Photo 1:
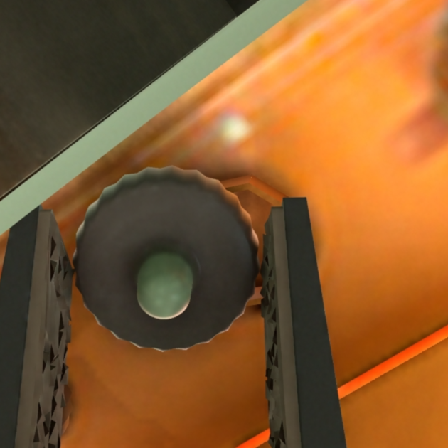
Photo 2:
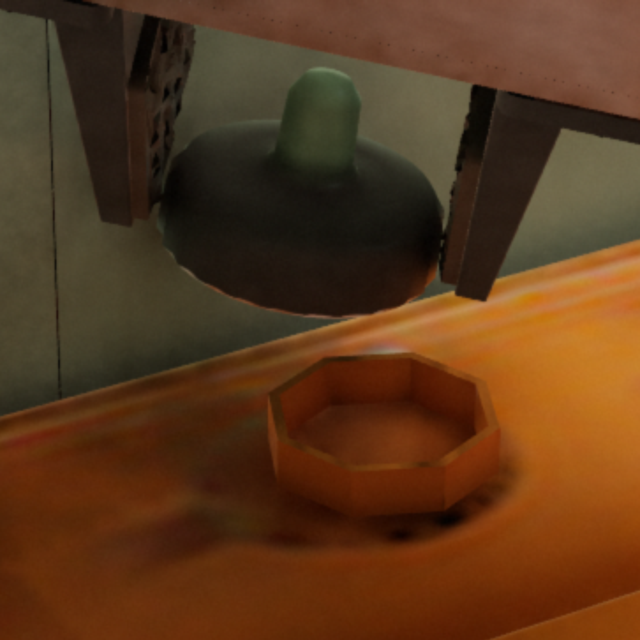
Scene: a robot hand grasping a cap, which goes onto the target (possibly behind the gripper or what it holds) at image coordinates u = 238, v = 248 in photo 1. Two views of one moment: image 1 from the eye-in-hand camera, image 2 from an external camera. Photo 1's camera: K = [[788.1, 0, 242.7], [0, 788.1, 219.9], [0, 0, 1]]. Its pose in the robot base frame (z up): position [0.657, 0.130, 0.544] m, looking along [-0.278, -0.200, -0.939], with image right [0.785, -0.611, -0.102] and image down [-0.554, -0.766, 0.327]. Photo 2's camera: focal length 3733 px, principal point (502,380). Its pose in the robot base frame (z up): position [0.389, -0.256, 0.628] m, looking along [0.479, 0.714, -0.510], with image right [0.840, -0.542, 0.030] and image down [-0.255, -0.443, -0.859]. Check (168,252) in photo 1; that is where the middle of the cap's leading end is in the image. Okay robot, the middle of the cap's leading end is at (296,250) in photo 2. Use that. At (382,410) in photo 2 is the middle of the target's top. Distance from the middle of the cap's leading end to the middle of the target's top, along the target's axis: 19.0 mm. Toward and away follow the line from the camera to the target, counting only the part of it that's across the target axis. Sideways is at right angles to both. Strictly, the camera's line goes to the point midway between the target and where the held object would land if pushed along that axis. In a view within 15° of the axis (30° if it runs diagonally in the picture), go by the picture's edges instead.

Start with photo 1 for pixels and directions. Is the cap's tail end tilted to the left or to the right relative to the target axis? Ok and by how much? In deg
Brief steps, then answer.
Leading end at (168,252)
20 mm back along its center line: (164,290)
If it were straight, that would be at (146,294)
The difference has a component of 15.4 px to the right
At about 5.74 px/mm, that's 15.4 / 5.74 = 2.7 mm
Its tail end leans asin(2.7 / 20) = 8° that way, so its leading end points to the left
Answer: Right, 8 deg
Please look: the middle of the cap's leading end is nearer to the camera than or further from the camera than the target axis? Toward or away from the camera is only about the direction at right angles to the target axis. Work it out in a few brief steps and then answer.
Photo 1: leading end at (168,252), target at (238,248)
Photo 2: leading end at (296,250), target at (382,410)
Let g be the gap along the axis, d the offset away from photo 1's camera, and s the offset to the right in photo 1
s ≈ -13.4 mm
In photo 1 it looks 4.8 mm out along the axis: 0.38 g + 0.92 d + 0.09 s = 4.8
In photo 2 it looks 20.0 mm out along the axis: 0.86 g - 0.46 d - 0.24 s = 20.0
Solving: g = 18.8 mm, d = -1.3 mm
Answer: Nearer
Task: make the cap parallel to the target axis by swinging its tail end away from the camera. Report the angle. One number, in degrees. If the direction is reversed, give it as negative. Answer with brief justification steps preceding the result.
If it were straight, the cap would be seen about 24° from end-on
It's seen about 19° from end-on
Its tail end leans 24 - 19 = 5° nearer to the camera, so its leading end points further from the camera
Answer: +5
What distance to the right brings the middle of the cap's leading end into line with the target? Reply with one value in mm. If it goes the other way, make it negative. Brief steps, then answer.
Leading end at (168,252), target at (238,248)
Gap along the axis ≈ 19.0 mm
Pushed straight on, it lands at (184,220)
Its miss has a component of 60.4 px to the left
Scale that way ≈ 4.51 px/mm
Offset = 60.4 / 4.51 = 13.4 mm
Answer: +13.4
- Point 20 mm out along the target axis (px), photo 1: (227,284)
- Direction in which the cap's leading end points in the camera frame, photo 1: [-0.06, -0.29, 0.95]
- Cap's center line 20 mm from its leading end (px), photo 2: (322,110)
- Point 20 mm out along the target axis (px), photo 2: (385,273)
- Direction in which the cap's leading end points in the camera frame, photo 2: [-0.19, 0.86, 0.48]
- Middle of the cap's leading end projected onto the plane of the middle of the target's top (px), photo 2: (295,379)
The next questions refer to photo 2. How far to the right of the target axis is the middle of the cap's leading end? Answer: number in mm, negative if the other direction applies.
-11.2
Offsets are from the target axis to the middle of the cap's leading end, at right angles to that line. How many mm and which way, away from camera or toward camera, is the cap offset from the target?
7.4 mm away from the camera.
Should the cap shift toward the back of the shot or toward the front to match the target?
Toward the front
